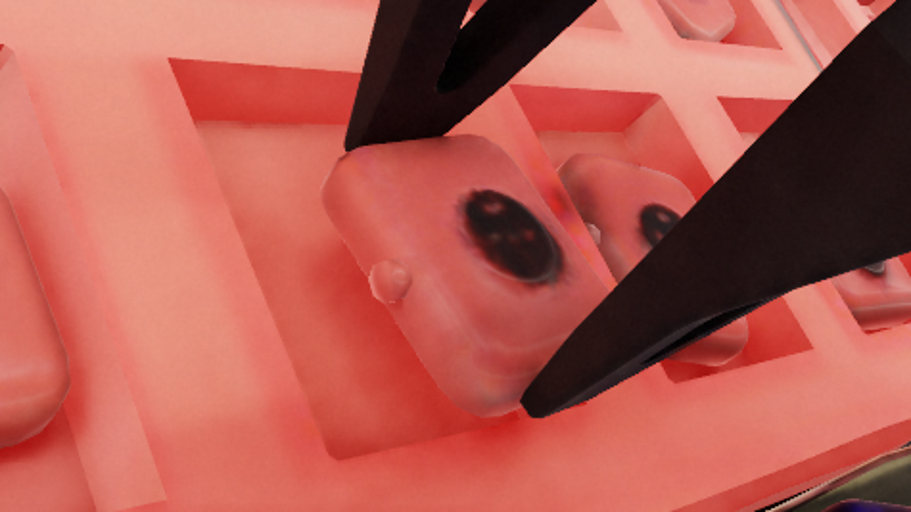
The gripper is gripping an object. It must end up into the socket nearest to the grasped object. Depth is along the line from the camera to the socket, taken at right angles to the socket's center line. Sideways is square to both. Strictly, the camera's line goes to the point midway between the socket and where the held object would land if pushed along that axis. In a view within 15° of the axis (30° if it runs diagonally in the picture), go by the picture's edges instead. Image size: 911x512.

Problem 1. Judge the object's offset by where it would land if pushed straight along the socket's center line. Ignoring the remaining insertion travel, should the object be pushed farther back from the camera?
No.
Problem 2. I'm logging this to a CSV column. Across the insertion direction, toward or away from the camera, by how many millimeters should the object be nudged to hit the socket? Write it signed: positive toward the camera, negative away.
1.4
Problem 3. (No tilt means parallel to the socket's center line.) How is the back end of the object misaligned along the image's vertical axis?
Tilted up
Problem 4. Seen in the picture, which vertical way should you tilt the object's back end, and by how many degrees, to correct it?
Down, 5°
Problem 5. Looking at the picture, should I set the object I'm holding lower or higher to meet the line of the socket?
higher
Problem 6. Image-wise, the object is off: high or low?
Low
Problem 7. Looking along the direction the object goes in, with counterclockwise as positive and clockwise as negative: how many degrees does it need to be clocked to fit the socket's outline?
-7°
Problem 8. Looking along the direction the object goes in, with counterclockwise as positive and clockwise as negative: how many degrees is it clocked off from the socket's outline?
7°
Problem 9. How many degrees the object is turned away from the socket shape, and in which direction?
7° counterclockwise
